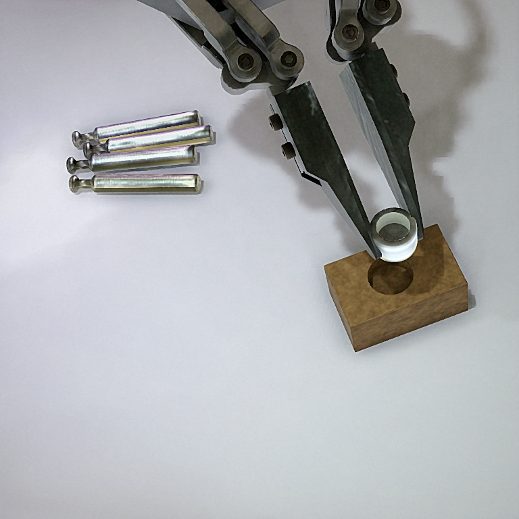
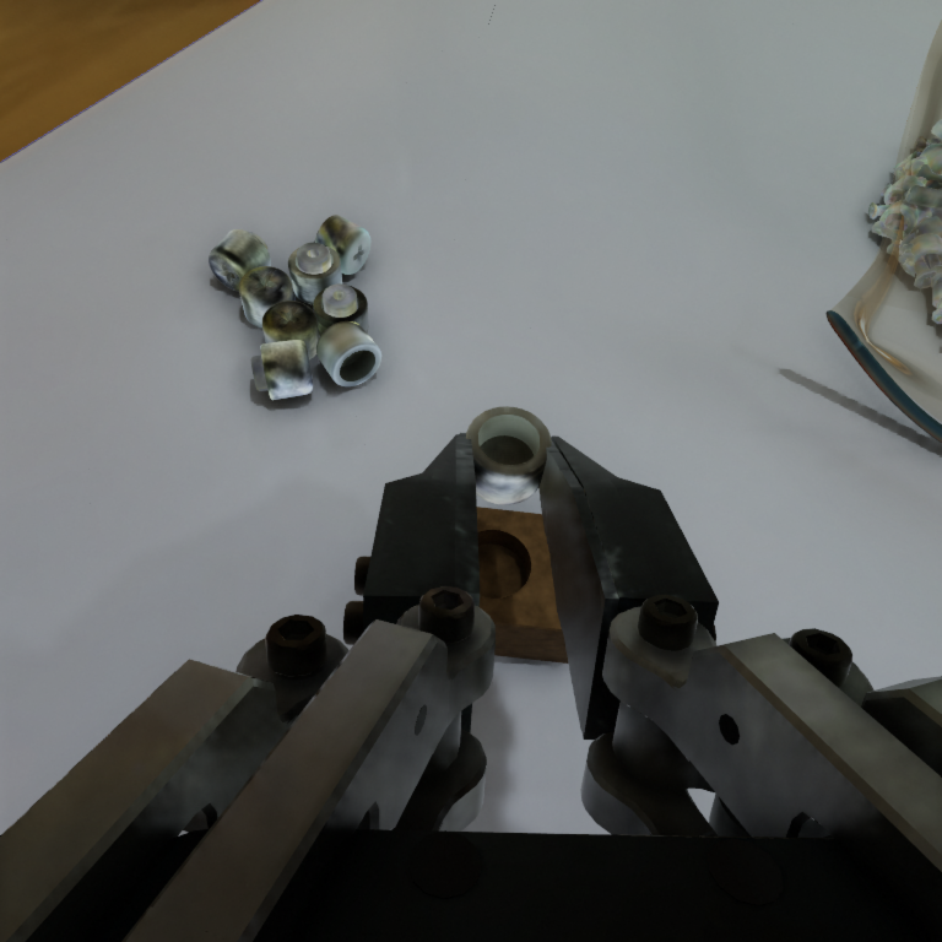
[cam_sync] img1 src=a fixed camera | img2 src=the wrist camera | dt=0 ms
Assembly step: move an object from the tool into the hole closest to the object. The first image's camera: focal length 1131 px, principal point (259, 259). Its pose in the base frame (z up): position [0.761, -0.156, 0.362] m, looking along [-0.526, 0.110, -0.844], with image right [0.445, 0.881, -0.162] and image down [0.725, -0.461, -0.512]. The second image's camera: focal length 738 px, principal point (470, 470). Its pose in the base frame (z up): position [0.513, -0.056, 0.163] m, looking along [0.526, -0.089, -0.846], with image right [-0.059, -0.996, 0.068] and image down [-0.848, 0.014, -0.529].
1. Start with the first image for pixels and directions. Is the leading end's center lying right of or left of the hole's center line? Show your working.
Leading end at (394, 245), hole at (390, 274)
Gap along the axis ≈ 26.7 mm
Pushed straight in, it lands at (399, 285)
Its miss has a component of 7.8 px right
Scale that way ≈ 2.9 px/mm
Offset = 7.8 / 2.9 = 2.7 mm
Answer: right
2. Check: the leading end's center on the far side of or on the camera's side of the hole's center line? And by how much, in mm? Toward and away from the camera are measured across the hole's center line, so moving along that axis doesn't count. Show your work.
The first image: leading end at (394, 245), hole at (390, 274)
The second image: leading end at (502, 475), hole at (493, 563)
Let g be the gap along the axis, d the offset away from the first image's camera, and s the offset to the right in the first image
s ≈ 2.7 mm
In the first image it looks 9.3 mm out along the axis: 0.5 g + 0.86 d - 0.01 s = 9.3
In the second image it looks 16.1 mm out along the axis: 0.43 g - 0.89 d + 0.13 s = 16.1
Solving: g = 26.8 mm, d = -4.7 mm
Answer: camera's side, 4.7 mm
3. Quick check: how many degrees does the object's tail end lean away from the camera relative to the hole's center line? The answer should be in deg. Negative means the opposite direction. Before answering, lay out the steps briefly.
Leading end at (394, 245)
10 mm back along its center line: (393, 229)
If it were straight, that would be at (392, 229)
The difference has a component of 0.3 px towards the camera
At about 2.65 px/mm, that's 0.3 / 2.65 = 0.1 mm
Its tail end leans asin(0.1 / 10) = 1° that way, so its leading end points away from the camera
Answer: -1
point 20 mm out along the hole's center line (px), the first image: (386, 244)
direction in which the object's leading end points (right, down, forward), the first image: [0.15, 0.51, 0.85]
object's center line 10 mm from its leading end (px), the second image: (508, 444)
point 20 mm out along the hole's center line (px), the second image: (503, 518)
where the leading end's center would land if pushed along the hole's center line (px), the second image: (489, 540)
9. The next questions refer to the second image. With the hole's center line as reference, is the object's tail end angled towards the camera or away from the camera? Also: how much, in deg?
away, 1°
